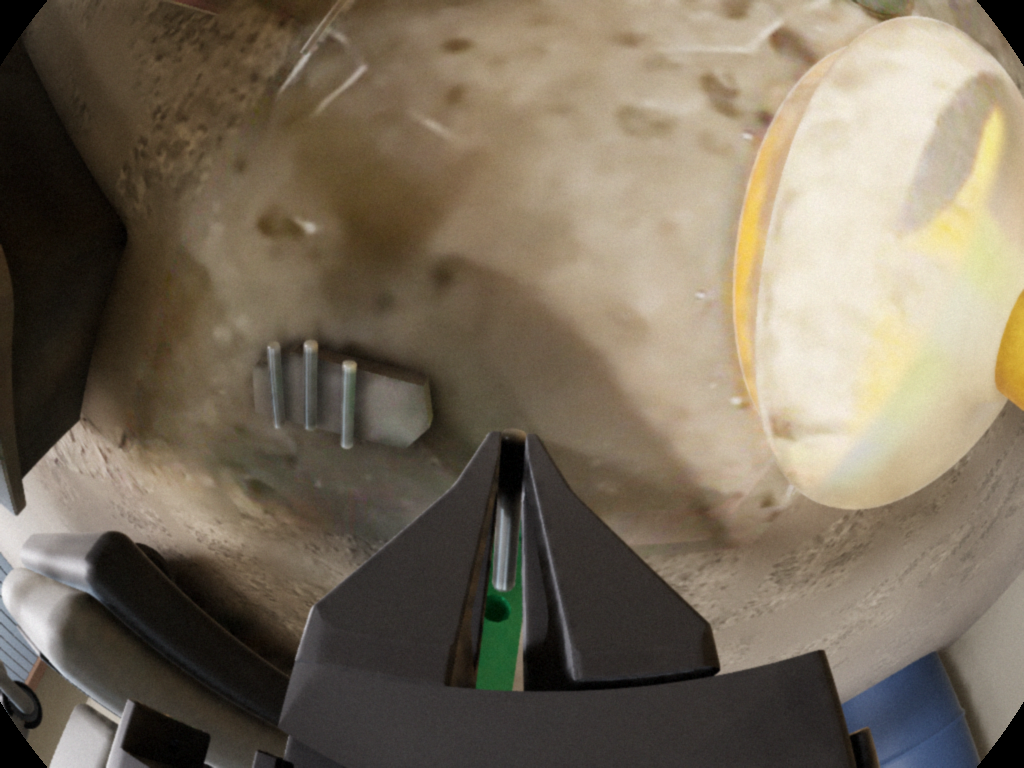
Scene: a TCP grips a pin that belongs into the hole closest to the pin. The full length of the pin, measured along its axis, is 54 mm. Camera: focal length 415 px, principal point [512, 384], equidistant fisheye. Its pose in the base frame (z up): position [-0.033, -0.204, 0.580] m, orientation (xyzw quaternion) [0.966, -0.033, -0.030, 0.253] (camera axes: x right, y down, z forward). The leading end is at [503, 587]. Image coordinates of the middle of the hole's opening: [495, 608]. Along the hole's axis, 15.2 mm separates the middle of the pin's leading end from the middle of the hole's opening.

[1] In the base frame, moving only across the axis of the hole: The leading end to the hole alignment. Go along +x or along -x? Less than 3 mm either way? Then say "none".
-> none

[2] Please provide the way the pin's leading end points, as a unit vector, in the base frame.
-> [-0.12, -0.93, 0.34]

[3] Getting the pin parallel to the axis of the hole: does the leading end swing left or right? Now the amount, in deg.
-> 15.3° left

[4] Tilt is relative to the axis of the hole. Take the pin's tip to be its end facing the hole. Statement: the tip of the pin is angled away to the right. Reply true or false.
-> true

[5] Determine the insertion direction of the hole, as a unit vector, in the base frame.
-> [-0.31, -0.95, 0.00]

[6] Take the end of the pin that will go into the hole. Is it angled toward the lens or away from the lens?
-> Toward the lens

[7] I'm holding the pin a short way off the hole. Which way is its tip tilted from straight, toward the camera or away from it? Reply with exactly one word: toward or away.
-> toward

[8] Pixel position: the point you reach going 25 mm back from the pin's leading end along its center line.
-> [507, 522]

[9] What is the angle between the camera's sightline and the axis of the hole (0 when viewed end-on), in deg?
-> 30.9

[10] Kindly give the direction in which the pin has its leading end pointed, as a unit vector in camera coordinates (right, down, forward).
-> [-0.06, 0.98, 0.17]

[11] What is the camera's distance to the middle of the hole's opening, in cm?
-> 15.4 cm

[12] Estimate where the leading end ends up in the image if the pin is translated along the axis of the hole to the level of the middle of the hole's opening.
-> [493, 608]
